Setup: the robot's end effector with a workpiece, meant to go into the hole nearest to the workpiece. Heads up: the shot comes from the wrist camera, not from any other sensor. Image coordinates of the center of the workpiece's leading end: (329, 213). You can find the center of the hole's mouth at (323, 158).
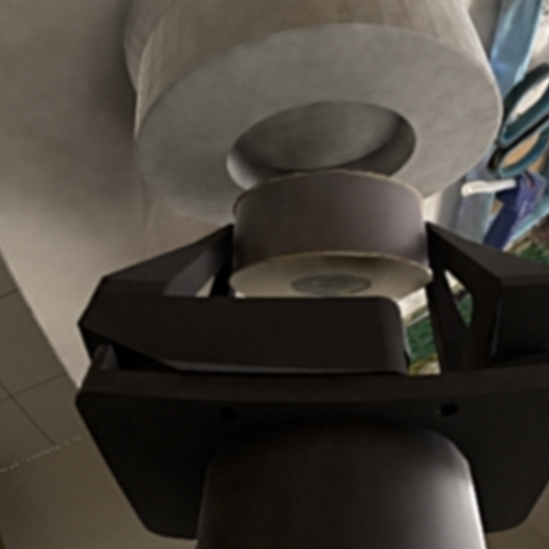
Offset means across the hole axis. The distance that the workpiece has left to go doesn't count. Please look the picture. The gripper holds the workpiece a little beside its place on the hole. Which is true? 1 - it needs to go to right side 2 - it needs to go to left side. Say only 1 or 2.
1
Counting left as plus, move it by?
-1.0 mm
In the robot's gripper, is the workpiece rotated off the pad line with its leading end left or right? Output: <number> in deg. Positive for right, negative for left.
-0.5
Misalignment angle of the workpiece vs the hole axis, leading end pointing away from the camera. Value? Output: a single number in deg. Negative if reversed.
-1.7
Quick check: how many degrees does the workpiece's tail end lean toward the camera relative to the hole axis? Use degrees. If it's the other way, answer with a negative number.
-1.7
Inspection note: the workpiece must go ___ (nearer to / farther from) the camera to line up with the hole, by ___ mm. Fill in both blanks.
Nearer to, 4.1 mm
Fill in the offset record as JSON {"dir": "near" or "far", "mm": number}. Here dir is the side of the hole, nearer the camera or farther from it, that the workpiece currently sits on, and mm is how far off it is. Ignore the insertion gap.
{"dir": "far", "mm": 4.1}
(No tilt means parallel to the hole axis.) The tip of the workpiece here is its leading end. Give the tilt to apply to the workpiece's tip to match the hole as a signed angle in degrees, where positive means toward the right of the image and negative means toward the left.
-6.9°
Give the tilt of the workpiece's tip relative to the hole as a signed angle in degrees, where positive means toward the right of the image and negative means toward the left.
+6.9°
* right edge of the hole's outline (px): (416, 144)
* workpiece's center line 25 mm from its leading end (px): (330, 281)
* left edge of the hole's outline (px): (229, 173)
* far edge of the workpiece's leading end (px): (334, 244)
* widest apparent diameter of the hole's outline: 190 px
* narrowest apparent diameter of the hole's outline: 98 px
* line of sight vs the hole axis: 59.8 degrees
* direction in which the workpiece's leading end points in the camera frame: [-0.02, -0.91, 0.41]
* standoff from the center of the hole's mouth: 20.7 mm
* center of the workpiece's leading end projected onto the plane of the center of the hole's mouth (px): (321, 164)
